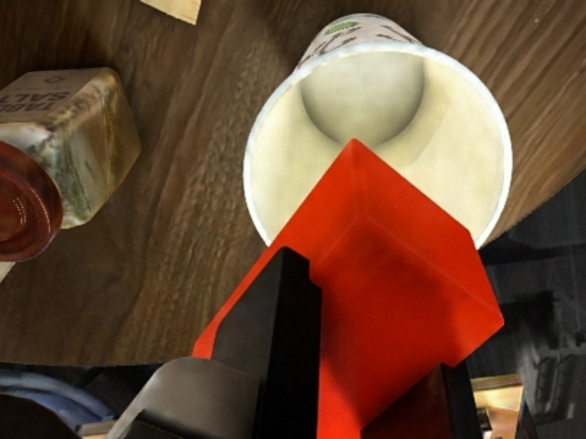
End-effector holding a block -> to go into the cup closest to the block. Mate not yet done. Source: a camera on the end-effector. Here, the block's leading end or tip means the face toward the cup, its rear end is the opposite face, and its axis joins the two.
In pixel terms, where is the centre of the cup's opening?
(378, 188)

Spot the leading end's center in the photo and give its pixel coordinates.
(323, 290)

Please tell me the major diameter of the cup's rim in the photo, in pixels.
256

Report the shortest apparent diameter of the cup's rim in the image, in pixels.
237

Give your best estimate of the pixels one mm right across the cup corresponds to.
3.0

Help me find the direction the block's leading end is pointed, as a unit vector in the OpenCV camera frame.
[-0.04, -0.67, 0.75]

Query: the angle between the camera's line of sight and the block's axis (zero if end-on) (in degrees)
36

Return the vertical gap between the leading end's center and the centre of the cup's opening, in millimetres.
80

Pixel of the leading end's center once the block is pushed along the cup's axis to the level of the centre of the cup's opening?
(324, 139)

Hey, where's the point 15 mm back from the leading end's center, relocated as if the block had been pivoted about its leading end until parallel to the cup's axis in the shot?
(323, 337)

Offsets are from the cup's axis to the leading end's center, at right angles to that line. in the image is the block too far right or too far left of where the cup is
too far left

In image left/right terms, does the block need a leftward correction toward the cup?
No

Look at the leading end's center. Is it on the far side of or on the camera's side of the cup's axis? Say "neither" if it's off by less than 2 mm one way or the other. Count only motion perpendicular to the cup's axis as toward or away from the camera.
camera's side

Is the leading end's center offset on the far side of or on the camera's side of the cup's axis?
camera's side

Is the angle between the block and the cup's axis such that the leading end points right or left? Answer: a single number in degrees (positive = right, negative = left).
-1
